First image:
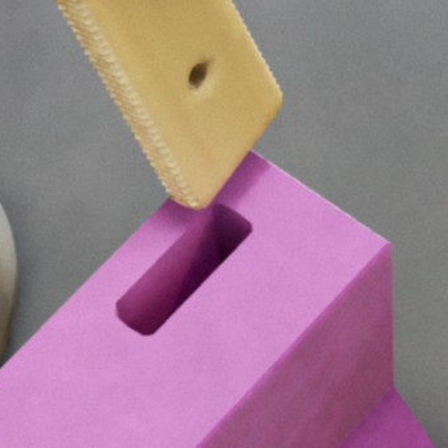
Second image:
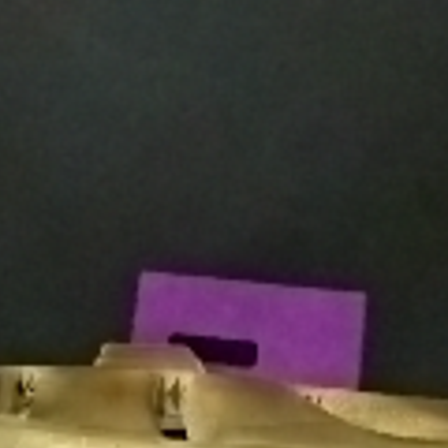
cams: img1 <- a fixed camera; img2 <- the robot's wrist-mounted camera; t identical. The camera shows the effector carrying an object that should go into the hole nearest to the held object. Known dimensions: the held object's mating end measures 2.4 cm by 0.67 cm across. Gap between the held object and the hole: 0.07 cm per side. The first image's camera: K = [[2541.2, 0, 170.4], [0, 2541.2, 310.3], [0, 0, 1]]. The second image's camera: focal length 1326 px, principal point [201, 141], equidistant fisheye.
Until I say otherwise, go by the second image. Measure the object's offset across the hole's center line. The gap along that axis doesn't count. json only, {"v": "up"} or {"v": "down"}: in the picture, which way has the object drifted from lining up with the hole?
{"v": "down"}

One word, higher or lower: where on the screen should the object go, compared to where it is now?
higher

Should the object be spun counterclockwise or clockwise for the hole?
Clockwise

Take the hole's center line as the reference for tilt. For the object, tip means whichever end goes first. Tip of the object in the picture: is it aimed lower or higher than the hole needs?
higher

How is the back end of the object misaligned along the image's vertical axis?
Tilted down

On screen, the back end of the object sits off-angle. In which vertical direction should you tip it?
Up

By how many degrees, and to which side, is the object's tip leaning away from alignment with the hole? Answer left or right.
5 degrees, left

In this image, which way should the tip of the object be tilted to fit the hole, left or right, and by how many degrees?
Right, 5 degrees

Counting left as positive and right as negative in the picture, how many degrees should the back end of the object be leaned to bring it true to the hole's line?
5°

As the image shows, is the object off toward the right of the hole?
No
